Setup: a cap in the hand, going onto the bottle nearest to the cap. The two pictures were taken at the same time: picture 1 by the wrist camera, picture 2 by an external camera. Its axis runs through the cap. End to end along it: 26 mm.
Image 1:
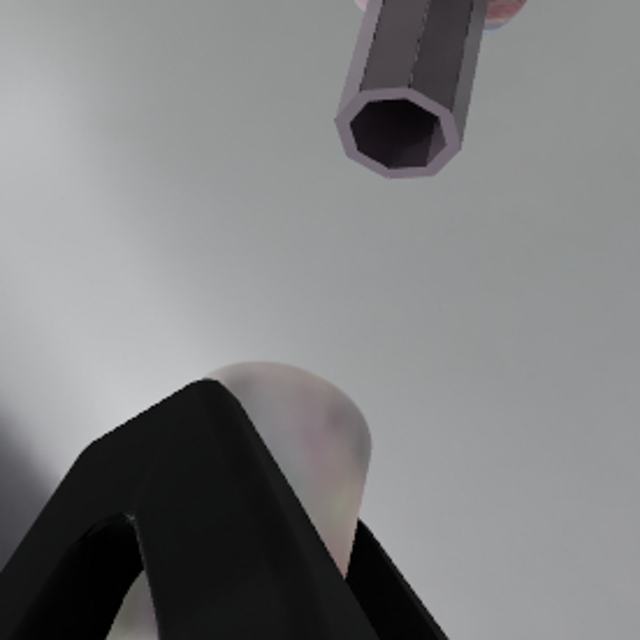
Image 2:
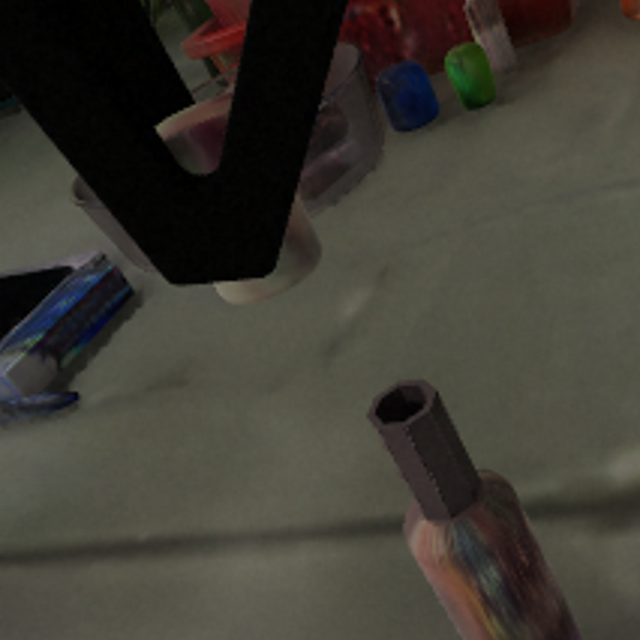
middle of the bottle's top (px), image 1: [397, 134]
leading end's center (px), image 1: [280, 419]
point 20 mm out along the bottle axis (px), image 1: [362, 284]
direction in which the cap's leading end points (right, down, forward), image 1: [0.23, -0.67, 0.71]
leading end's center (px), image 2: [274, 275]
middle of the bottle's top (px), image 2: [401, 403]
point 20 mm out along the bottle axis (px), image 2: [352, 311]
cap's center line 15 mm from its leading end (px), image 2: [229, 187]
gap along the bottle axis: 31.6 mm
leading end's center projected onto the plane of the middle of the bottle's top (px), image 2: [359, 425]
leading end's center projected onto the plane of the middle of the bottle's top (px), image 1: [345, 170]

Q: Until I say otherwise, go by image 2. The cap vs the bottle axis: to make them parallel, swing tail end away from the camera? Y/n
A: no

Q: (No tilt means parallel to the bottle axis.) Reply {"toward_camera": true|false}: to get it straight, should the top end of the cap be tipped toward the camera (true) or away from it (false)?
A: {"toward_camera": true}

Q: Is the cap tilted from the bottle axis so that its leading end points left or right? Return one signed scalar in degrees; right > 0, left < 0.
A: -3
